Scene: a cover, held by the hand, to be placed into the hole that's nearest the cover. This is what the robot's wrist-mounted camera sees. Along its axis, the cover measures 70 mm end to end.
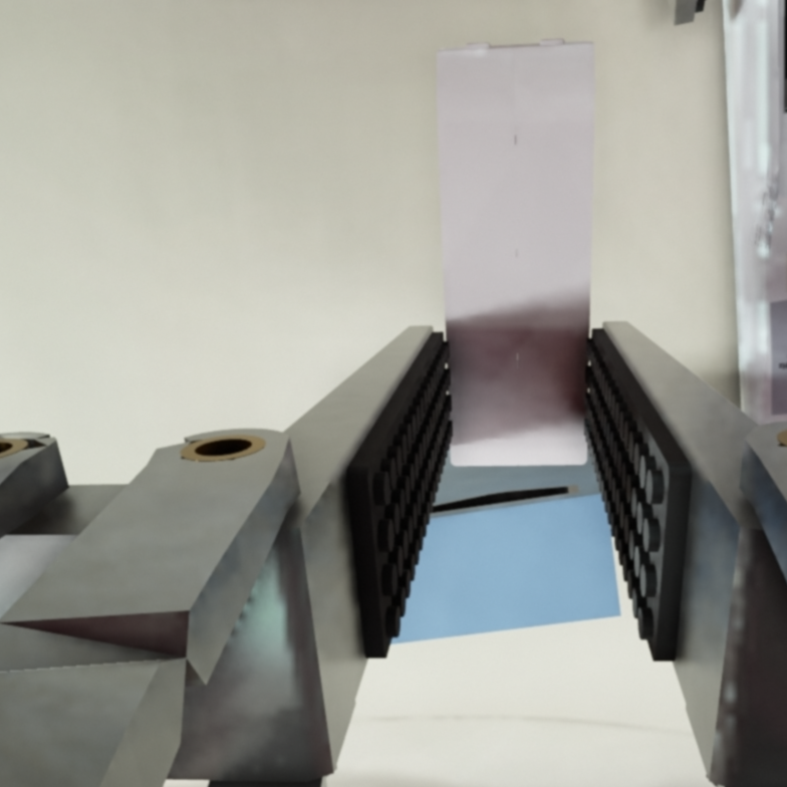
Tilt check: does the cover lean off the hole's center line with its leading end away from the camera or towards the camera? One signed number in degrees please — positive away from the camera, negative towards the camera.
-4
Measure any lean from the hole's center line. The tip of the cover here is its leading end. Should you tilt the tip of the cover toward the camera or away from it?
away
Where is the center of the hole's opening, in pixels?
x=497, y=498
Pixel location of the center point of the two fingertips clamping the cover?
x=517, y=387
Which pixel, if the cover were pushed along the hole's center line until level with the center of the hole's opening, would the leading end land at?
x=524, y=503
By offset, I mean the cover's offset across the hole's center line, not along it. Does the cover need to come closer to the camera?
No.
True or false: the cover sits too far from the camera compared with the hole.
False
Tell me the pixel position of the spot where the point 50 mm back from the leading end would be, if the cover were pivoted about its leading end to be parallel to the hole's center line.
x=471, y=177
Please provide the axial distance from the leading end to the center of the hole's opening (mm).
7.9 mm
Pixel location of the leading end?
x=518, y=464
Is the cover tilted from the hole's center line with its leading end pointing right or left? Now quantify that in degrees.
left, 9 degrees
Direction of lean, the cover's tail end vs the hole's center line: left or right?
right
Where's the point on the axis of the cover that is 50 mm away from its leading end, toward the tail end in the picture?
x=515, y=174
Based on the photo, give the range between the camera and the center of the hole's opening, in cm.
14.7 cm
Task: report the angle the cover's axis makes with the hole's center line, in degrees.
9 degrees
